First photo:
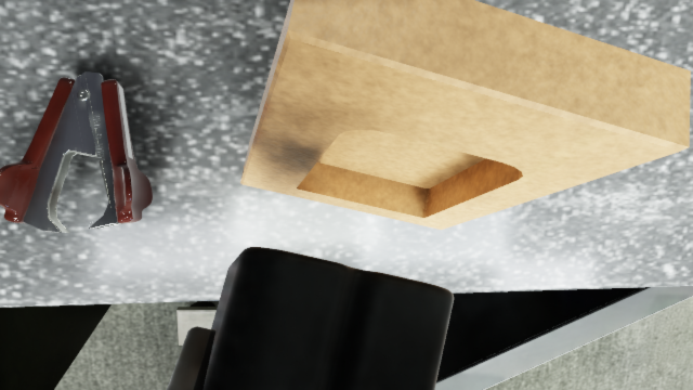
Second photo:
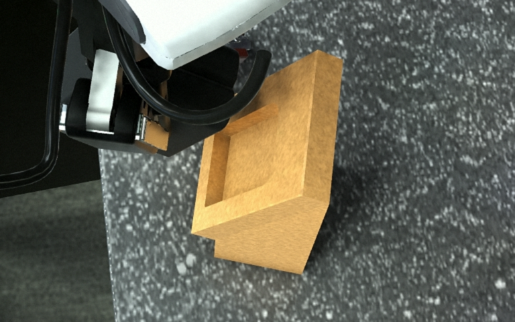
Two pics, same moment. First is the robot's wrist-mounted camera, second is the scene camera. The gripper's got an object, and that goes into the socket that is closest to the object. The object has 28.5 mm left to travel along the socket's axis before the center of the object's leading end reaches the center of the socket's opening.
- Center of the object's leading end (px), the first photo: (325, 273)
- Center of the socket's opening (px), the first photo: (395, 181)
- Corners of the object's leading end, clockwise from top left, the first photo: (247, 239), (469, 290), (370, 293), (229, 262)
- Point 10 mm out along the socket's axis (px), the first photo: (389, 217)
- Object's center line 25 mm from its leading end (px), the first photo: (302, 384)
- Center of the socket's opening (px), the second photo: (241, 155)
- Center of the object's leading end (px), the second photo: (205, 104)
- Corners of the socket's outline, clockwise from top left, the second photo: (214, 131), (280, 98), (270, 182), (204, 207)
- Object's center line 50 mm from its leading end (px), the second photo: (113, 71)
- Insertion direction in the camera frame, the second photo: [0.84, 0.27, 0.47]
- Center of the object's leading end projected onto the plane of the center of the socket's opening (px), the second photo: (254, 121)
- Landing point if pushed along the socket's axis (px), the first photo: (346, 158)

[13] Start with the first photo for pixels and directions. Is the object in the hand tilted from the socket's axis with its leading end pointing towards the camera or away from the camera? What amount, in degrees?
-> Towards, 1°

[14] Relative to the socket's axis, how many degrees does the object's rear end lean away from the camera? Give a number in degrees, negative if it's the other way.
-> 1

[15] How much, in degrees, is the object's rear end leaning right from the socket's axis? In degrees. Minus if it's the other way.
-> -1

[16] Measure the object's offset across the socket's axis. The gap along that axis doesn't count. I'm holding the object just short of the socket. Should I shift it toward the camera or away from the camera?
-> I should shift it away from the camera.

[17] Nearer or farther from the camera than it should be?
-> nearer

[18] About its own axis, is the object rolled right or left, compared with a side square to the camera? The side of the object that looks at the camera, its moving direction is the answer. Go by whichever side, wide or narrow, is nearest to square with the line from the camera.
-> Right

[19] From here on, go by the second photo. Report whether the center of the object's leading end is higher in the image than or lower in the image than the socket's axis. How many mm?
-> Higher, 18.4 mm
